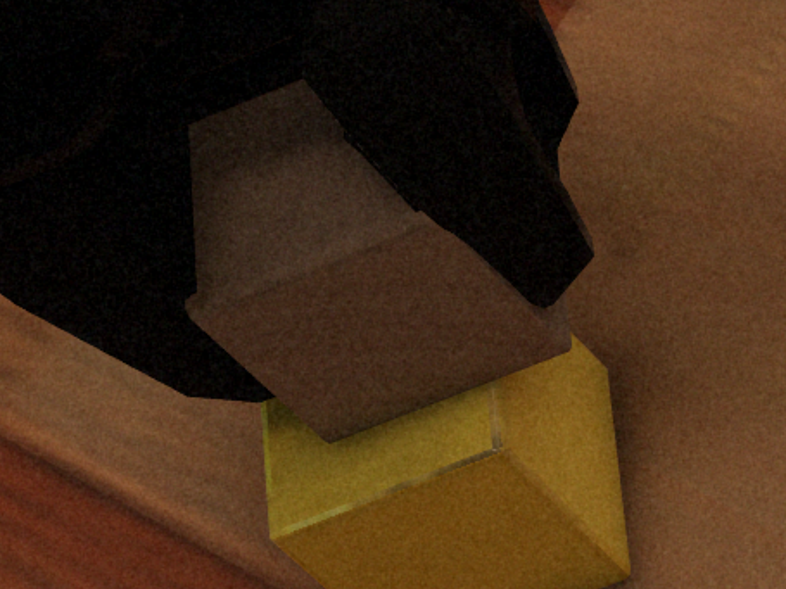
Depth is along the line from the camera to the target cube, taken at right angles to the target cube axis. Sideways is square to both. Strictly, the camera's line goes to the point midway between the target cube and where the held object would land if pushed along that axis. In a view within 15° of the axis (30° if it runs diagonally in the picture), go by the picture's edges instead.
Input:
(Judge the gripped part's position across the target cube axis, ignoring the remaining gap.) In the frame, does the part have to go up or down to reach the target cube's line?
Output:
It has to go down in the frame.
